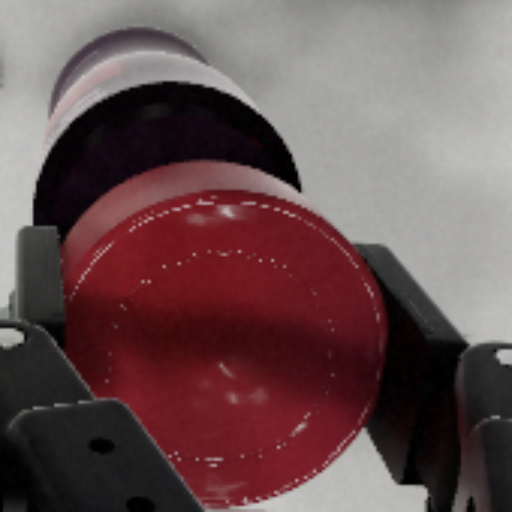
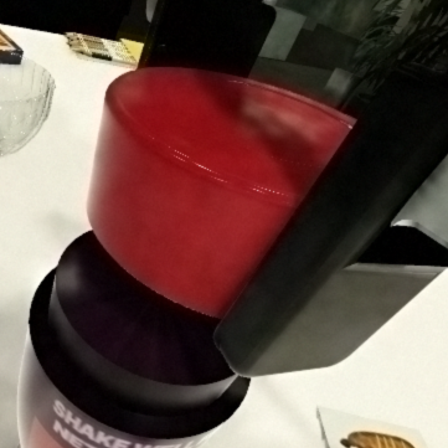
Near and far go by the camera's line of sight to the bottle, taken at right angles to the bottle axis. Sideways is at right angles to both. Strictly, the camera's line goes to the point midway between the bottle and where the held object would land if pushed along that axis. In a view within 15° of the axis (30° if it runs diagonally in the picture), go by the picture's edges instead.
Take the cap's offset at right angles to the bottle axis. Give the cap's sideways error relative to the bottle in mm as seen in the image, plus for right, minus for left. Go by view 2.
+3.9 mm

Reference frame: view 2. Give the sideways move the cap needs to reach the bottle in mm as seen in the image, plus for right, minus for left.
-3.9 mm

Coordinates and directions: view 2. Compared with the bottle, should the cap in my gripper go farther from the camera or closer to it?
It should go closer to the camera.

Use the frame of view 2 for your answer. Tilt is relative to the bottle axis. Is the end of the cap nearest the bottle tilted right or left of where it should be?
right

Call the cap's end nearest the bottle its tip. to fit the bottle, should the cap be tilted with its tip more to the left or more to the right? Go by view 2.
left

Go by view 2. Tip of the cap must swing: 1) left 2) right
1
